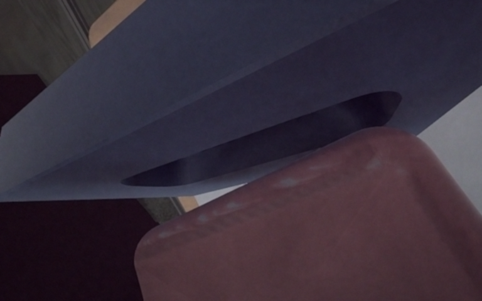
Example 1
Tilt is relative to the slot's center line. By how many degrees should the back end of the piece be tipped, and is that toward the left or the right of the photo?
12°, toward the left.
